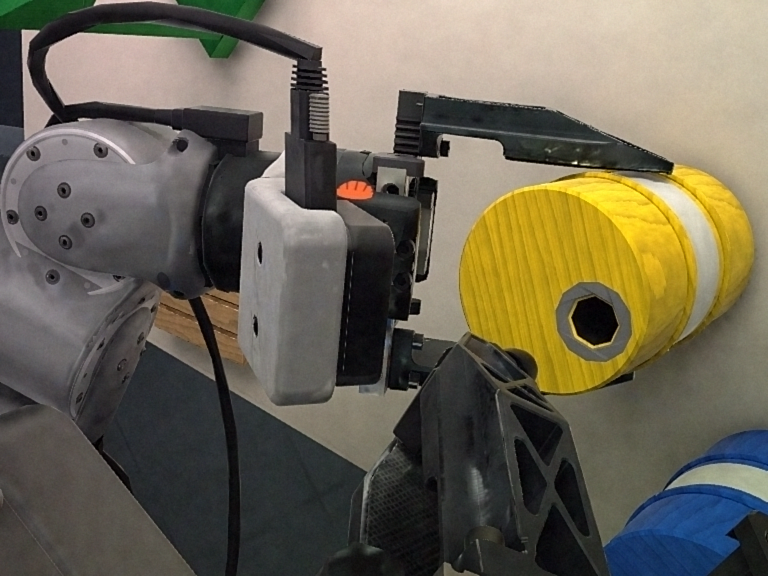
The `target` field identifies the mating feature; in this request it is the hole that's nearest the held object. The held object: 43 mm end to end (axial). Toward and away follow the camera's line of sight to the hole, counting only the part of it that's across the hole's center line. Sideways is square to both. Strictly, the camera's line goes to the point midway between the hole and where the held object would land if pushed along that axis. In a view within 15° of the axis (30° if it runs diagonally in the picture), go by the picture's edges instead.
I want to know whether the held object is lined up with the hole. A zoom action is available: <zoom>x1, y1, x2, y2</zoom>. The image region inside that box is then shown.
<zoom>470, 270, 640, 440</zoom>
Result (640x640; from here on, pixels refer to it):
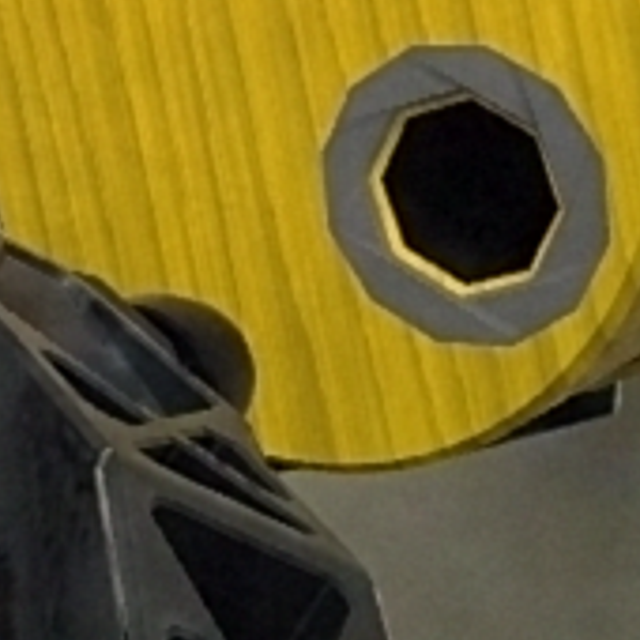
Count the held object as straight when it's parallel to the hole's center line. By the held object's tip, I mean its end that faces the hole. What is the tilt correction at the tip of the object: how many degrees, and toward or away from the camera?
4° toward the camera
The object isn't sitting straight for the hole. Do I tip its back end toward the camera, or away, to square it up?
Away
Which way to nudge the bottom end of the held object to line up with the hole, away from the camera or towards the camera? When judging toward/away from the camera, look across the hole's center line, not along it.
towards
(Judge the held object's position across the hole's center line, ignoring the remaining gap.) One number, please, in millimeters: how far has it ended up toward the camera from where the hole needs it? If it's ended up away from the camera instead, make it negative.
-7 mm
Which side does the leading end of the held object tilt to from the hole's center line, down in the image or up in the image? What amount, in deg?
0 degrees
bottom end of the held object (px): (192, 368)
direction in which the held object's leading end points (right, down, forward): [0.60, -0.15, 0.78]
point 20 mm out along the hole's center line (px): (325, 259)
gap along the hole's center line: 30 mm
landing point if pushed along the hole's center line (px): (405, 264)
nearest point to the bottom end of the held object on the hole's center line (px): (250, 294)
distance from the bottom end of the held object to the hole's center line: 7 mm
